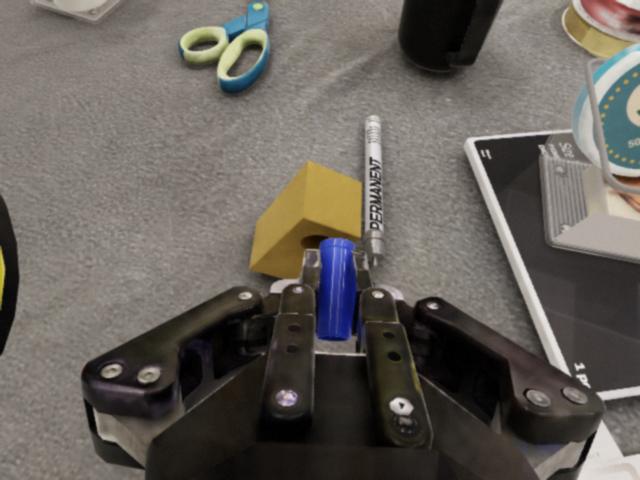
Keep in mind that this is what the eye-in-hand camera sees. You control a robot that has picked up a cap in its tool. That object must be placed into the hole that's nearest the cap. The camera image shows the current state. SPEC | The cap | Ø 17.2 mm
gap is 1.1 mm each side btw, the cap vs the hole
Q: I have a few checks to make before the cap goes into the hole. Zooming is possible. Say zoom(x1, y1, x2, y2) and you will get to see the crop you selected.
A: zoom(190, 120, 440, 370)
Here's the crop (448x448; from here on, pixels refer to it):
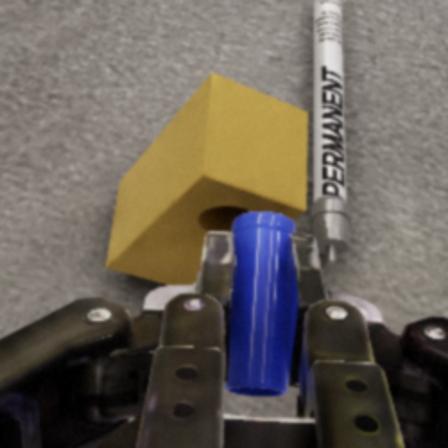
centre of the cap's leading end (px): (264,222)
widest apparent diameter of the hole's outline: 64 px
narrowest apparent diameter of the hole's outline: 30 px
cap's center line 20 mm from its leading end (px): (260,293)
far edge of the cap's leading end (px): (262,233)
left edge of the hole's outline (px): (198,220)
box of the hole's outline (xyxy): [198, 206, 262, 237]
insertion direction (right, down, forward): [0.06, -0.87, 0.49]
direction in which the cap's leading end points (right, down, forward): [0.06, -0.92, 0.38]
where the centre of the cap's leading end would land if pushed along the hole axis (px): (265,192)
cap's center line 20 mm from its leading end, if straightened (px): (260,290)

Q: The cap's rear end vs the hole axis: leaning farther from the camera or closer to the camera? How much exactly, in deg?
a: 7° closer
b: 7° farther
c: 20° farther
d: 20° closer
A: b

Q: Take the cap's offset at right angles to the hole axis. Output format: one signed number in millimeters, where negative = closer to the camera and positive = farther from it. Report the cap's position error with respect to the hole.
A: -19

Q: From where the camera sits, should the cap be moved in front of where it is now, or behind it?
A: behind

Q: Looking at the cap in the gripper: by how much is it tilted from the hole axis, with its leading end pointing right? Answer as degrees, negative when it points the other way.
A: 0
